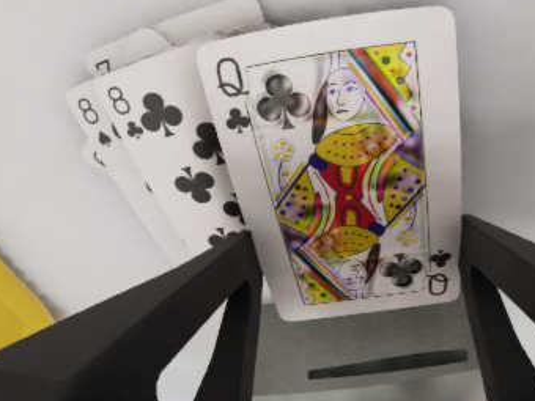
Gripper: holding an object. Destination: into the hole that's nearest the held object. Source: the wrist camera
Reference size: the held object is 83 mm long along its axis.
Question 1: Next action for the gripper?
Tilt the object's back end 4° to the left and 9° nearer to the camera, pivoting on its leading end. Shift the object 2.2 mm nearer to the camera. Then guide it straight in.
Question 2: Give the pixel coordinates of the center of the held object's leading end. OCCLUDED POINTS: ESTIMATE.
(370, 312)
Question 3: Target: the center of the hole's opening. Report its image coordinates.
(387, 364)
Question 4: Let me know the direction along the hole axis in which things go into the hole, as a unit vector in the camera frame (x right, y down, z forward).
[0.16, 0.71, 0.68]
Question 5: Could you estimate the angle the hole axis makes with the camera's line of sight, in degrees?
26
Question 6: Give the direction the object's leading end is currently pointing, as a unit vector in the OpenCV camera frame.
[0.13, 0.82, 0.56]
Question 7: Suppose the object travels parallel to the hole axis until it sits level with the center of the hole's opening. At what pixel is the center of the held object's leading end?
(384, 360)
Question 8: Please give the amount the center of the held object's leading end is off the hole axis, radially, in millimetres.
2.2
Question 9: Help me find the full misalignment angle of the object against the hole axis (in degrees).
10
